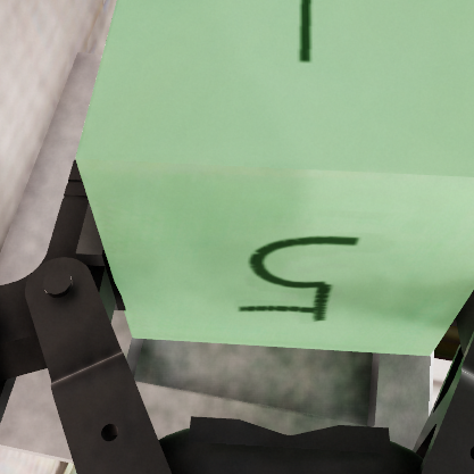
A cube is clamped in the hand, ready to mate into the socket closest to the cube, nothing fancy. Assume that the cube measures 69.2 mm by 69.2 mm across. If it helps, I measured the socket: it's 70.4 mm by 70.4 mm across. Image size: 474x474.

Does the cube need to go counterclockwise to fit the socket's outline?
No
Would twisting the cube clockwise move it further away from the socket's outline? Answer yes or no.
No
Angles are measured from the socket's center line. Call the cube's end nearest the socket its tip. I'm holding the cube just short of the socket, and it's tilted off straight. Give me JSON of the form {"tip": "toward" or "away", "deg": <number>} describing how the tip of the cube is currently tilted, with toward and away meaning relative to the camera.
{"tip": "toward", "deg": 8}
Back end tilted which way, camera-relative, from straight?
Away from the camera.
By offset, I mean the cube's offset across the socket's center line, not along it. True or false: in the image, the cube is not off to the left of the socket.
True
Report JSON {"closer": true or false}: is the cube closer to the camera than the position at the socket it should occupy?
{"closer": false}
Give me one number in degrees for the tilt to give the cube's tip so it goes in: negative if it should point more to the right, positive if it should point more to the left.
-2°
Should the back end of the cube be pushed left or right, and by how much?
Left, 2°
